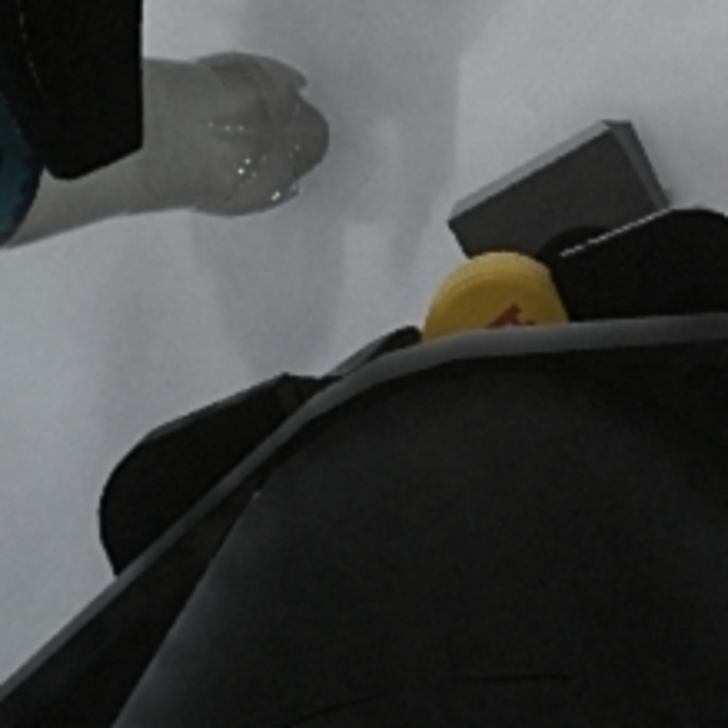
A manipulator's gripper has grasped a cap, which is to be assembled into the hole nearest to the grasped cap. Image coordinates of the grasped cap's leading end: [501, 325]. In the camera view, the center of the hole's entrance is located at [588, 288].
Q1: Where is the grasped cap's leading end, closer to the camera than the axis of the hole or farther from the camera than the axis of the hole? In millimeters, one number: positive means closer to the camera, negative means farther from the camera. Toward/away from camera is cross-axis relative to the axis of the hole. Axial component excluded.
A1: 5
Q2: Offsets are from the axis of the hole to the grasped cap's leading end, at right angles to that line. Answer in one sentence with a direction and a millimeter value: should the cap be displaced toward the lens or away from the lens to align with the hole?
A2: It should be displaced 5 mm away from the lens.
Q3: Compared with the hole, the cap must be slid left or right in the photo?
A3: Right
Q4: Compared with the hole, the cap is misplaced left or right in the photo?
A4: Left
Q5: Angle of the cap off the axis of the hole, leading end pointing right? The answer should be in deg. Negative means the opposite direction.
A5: 0
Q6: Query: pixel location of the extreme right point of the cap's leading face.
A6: [573, 314]
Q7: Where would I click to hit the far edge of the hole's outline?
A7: [597, 349]
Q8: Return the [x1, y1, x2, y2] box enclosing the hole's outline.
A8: [526, 225, 651, 350]
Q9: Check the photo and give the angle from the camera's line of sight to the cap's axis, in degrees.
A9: 16°
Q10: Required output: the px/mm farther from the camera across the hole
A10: 3.9
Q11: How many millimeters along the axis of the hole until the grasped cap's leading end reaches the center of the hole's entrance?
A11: Can't tell exactly from this far: about 22 to 43 mm. A closer look would help.
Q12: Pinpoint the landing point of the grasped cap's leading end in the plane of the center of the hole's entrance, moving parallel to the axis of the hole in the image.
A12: [504, 280]
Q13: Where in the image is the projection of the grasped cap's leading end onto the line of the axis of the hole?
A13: [604, 335]
